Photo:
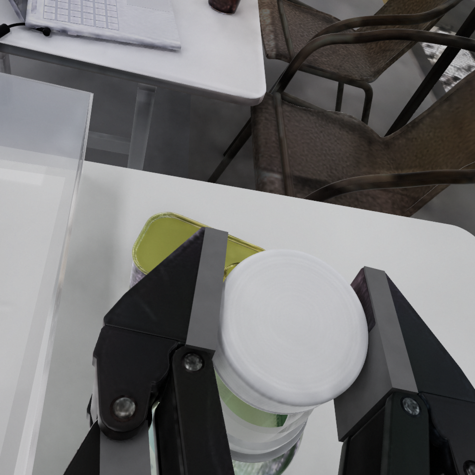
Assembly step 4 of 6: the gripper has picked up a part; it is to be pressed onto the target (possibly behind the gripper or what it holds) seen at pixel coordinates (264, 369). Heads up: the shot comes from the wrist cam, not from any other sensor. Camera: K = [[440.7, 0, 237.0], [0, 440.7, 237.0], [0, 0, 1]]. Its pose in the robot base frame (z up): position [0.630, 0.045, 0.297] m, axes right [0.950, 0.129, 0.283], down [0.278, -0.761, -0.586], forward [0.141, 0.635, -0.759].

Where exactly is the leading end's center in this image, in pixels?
(279, 333)

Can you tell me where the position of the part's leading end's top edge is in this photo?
(278, 265)

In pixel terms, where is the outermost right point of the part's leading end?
(349, 342)

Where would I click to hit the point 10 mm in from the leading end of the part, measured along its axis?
(292, 322)

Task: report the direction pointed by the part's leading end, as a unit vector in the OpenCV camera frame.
[-0.24, 0.47, 0.85]

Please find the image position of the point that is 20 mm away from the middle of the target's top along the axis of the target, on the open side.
(290, 341)

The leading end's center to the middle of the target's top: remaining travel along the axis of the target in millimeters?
19 mm

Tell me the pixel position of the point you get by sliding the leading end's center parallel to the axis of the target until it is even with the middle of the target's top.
(256, 360)

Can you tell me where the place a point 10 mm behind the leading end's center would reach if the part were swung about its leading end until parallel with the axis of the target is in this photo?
(294, 316)

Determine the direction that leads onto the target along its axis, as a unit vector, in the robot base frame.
[0.00, 0.00, -1.00]

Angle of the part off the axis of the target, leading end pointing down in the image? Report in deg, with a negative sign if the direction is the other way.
-9

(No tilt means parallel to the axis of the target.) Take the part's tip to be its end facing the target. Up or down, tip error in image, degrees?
Up 9°

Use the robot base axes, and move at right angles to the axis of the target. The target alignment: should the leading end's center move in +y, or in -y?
-y

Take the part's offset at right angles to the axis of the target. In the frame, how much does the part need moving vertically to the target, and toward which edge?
2 mm, toward the bottom edge

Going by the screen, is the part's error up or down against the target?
The error is up on the screen.

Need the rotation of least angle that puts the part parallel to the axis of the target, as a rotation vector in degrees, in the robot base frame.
[-9, 1, 0]

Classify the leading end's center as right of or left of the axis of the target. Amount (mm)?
Left, 2 mm
